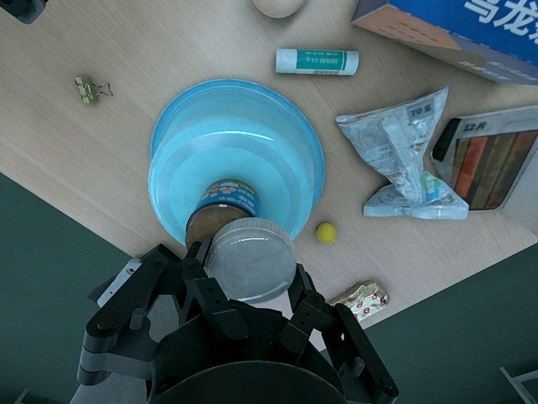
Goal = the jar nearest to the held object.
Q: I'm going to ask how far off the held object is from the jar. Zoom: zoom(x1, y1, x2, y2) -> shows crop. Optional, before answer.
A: zoom(100, 140, 350, 390)
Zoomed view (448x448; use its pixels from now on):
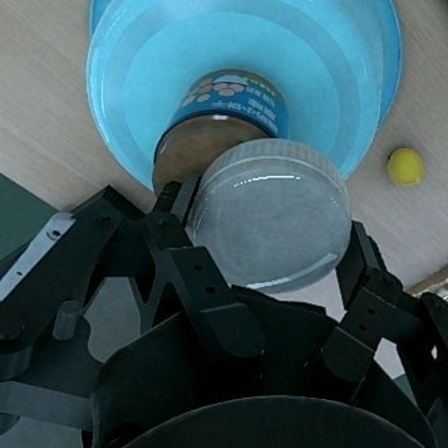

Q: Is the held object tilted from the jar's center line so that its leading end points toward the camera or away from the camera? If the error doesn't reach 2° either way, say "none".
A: Away

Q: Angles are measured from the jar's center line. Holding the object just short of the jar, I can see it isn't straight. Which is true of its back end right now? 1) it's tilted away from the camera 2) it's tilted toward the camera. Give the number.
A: 2

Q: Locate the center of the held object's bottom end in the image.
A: x=273, y=203

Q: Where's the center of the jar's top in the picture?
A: x=216, y=187

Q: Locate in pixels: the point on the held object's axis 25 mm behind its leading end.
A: x=270, y=240

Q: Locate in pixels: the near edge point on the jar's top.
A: x=223, y=134

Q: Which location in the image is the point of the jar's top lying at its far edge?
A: x=210, y=233

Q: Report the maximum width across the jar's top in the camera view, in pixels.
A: 129 px

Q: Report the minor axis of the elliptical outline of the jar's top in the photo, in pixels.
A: 98 px

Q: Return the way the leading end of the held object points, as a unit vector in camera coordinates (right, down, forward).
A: [-0.02, -0.42, 0.91]

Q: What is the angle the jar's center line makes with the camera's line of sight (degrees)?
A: 41°

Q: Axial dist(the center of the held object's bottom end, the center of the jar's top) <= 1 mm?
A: No

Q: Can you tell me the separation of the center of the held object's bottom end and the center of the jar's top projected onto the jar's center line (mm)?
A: 9 mm

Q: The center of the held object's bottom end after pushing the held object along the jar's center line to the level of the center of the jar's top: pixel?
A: x=274, y=191

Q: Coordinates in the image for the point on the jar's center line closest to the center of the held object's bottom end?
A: x=213, y=200

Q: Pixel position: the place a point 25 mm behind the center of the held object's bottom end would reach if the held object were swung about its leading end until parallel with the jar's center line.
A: x=269, y=244
